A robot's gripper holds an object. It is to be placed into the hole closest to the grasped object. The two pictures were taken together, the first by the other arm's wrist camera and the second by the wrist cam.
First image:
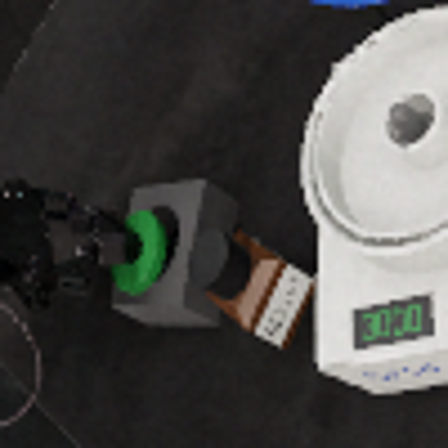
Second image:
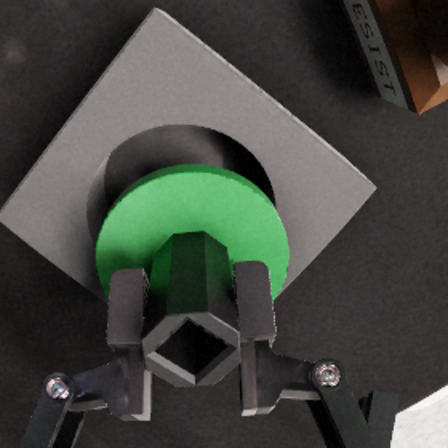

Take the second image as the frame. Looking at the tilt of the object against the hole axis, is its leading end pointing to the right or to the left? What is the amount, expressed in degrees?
Left, 1°
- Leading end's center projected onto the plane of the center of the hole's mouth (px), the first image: (146, 256)
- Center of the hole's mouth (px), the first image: (152, 244)
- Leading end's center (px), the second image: (192, 251)
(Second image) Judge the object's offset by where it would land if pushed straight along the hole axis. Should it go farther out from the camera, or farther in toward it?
Farther in toward the camera, 8.9 mm.
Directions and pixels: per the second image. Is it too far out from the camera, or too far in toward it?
Too far out from the camera, 8.9 mm.
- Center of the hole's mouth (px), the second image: (180, 217)
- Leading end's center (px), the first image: (141, 254)
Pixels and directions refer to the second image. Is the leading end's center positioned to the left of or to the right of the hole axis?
Right
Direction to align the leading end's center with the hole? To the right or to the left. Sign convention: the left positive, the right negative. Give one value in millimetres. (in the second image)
4.0
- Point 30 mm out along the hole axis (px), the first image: (121, 224)
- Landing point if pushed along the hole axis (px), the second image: (192, 245)
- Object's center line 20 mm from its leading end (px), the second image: (192, 285)
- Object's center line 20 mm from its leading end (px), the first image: (120, 241)
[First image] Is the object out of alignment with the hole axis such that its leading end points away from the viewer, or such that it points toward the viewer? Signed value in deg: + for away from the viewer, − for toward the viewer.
0
